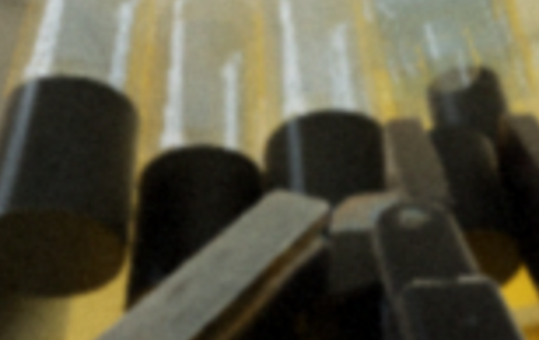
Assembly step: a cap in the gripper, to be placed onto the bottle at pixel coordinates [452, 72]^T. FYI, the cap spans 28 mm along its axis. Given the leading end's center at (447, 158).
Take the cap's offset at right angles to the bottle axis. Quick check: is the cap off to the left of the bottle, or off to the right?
It's off to the left.

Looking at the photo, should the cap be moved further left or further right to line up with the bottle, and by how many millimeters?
Further right, 5.6 mm

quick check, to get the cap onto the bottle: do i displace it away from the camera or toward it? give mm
toward the camera, 5.8 mm

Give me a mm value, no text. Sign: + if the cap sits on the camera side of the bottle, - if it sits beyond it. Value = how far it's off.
-5.8

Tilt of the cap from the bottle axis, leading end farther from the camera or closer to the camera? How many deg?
7 deg farther

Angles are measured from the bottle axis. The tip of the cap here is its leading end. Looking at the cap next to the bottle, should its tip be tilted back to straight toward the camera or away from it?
Its tip should be tilted back toward the camera.
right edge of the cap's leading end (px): (491, 148)
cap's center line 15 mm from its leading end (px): (460, 213)
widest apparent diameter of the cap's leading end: 91 px
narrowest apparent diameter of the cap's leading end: 65 px
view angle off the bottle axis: 48 deg
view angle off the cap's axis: 46 deg
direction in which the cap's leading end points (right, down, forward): [-0.04, -0.53, 0.85]
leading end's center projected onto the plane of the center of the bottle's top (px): (432, 95)
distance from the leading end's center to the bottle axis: 8.1 mm
